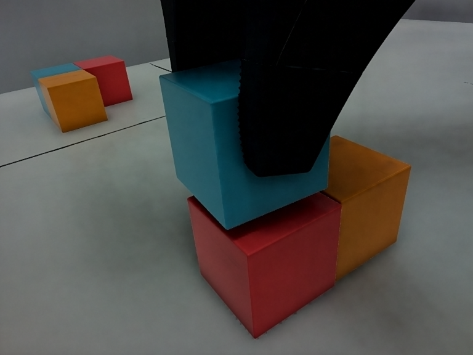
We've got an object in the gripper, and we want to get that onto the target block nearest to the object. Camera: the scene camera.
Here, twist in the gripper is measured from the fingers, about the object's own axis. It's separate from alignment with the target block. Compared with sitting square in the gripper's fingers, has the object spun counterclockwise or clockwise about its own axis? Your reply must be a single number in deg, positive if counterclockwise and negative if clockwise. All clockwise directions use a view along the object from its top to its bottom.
1
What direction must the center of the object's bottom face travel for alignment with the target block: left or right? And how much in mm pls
4.3 mm right
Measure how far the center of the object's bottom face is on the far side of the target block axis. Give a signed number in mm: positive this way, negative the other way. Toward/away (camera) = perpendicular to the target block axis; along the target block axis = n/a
4.9
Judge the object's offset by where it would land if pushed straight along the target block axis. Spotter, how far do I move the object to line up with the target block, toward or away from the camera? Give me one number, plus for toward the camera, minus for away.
+4.9 mm
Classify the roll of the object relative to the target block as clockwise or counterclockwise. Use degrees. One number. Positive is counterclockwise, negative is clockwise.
-4
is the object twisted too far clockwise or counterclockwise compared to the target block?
clockwise
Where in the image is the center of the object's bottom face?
(247, 183)
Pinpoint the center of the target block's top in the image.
(261, 201)
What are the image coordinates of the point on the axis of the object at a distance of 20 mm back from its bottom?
(244, 132)
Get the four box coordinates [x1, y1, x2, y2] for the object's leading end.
[176, 149, 328, 231]
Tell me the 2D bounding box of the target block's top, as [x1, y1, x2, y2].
[185, 162, 343, 256]
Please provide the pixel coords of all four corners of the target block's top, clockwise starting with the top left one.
(185, 197), (270, 162), (343, 204), (248, 256)
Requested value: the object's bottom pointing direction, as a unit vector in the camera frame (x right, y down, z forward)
[0.08, 0.87, 0.49]
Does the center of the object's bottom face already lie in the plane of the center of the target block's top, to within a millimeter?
No
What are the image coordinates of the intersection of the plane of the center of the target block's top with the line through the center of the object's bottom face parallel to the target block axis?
(248, 194)
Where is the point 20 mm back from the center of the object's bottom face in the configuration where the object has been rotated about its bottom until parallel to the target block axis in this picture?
(244, 132)
